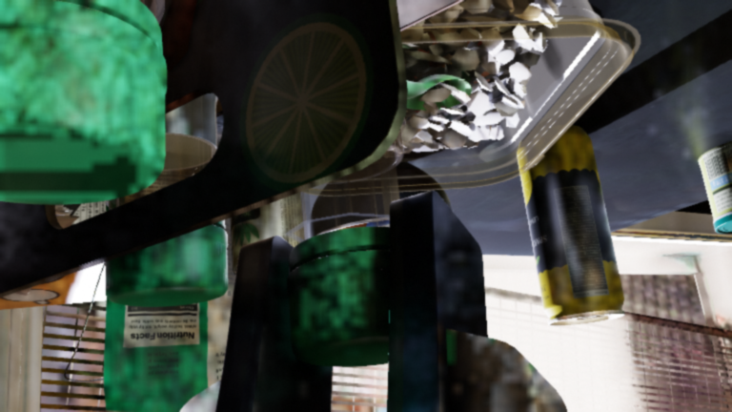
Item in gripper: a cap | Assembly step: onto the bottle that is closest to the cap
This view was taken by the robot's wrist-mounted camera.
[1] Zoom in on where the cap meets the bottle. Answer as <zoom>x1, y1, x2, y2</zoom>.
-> <zoom>240, 160, 480, 400</zoom>
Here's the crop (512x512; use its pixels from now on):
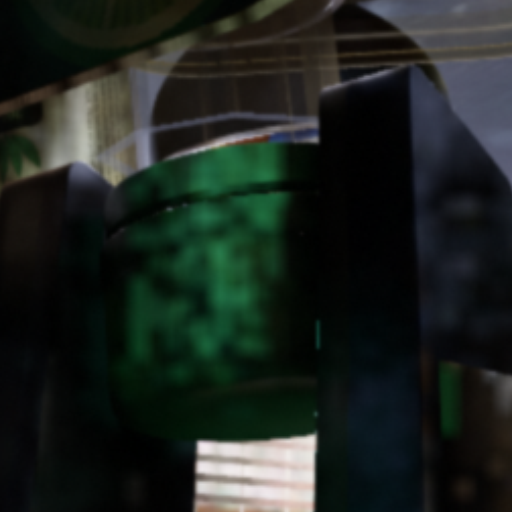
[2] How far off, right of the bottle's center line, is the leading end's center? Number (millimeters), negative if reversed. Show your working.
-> Leading end at (255, 198), bottle at (220, 149)
Gap along the axis ≈ 4.0 mm
Pushed straight on, it lands at (250, 152)
Its miss has a component of 29.7 px right
Scale that way ≈ 12.08 px/mm
Offset = 29.7 / 12.08 = 2.5 mm
=> 2.5
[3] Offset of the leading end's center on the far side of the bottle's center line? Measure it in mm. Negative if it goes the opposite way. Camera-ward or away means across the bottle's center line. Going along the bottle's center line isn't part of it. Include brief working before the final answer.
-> Leading end at (255, 198), bottle at (220, 149)
Gap along the axis ≈ 4.0 mm
Pushed straight on, it lands at (250, 152)
Its miss has a component of 5.3 px away from the camera
Scale that way ≈ 3.09 px/mm
Offset = 5.3 / 3.09 = 1.7 mm
=> 1.7
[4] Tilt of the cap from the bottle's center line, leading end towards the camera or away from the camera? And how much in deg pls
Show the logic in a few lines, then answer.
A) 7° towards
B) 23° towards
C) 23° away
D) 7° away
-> If it were straight, the cap would be seen about 77° from end-on
It's seen about 70° from end-on
Its tail end leans 77 - 70 = 7° towards the camera, so its leading end points away from the camera
=> D
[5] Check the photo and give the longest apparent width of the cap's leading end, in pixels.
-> 304
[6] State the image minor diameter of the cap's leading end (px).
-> 105
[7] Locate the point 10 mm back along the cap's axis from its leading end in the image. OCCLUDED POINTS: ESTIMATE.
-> (265, 316)
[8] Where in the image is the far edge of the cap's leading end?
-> (258, 246)
